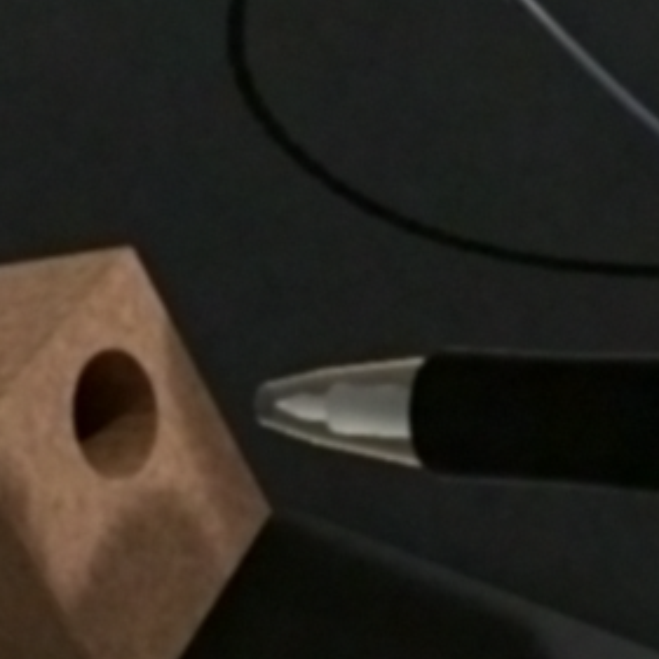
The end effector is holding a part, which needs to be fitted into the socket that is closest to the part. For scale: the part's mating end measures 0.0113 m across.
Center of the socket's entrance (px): (116, 414)
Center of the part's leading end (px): (264, 403)
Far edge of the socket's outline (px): (158, 412)
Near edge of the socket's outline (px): (71, 417)
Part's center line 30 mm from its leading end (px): (585, 420)
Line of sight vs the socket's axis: 50 degrees
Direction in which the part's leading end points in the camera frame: [-0.77, 0.01, 0.64]
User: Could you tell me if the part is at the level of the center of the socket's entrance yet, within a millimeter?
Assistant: No
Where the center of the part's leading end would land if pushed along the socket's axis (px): (114, 412)
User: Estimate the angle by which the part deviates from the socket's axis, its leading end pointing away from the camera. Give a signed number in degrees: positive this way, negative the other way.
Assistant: -4
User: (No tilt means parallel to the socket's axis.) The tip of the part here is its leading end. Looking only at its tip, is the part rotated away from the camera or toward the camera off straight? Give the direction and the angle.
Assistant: Toward the camera, 4°
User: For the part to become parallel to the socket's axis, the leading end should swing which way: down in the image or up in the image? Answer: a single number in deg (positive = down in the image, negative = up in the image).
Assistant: 6
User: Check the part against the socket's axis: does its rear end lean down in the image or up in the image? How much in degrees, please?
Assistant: Down, 6 degrees
